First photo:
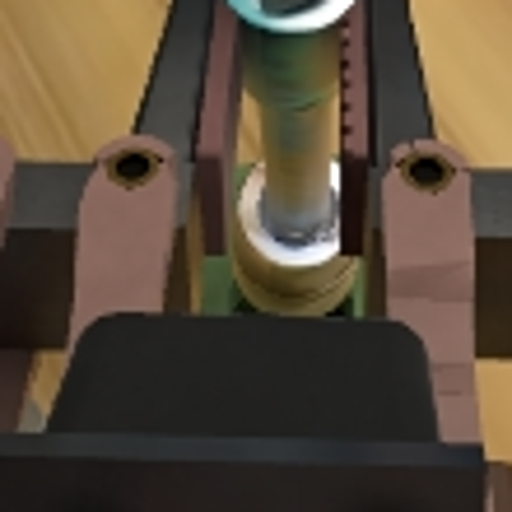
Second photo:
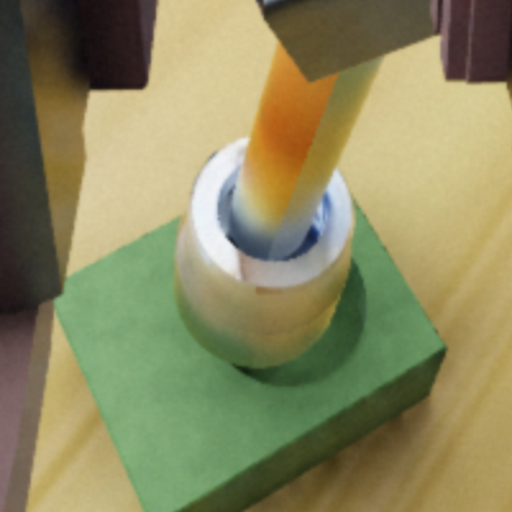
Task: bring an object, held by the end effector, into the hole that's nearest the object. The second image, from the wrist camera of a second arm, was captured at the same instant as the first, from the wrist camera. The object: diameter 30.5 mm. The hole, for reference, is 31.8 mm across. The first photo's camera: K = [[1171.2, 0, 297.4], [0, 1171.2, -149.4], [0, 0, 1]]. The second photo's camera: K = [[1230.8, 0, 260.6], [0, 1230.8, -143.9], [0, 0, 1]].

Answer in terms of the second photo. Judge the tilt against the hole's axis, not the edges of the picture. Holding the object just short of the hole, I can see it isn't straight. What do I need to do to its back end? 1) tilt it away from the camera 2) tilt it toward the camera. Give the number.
2
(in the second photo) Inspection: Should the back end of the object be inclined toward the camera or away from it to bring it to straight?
The back end should be inclined 2° toward the camera.
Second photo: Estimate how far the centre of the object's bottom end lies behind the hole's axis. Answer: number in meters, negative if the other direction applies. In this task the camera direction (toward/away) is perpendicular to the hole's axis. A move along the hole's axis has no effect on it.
-0.0015
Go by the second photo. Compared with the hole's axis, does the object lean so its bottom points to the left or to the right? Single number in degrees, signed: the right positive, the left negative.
-6
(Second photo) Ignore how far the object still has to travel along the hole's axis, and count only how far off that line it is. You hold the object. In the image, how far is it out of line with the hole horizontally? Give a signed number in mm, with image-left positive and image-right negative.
+5.8 mm
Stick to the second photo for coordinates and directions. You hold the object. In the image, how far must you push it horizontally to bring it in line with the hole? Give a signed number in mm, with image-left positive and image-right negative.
-5.8 mm
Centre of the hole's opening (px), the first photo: [290, 307]
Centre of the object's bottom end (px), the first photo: [294, 257]
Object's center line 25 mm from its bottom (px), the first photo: [297, 223]
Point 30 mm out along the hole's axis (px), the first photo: [293, 257]
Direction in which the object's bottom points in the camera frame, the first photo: [-0.02, 0.60, 0.80]
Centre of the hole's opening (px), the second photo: [286, 301]
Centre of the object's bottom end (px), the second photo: [255, 284]
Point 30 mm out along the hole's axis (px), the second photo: [286, 250]
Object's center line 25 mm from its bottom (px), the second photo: [266, 233]
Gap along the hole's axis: 0.0162 m
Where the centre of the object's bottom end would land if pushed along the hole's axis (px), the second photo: [256, 310]
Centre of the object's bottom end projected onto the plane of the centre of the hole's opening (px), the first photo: [293, 284]
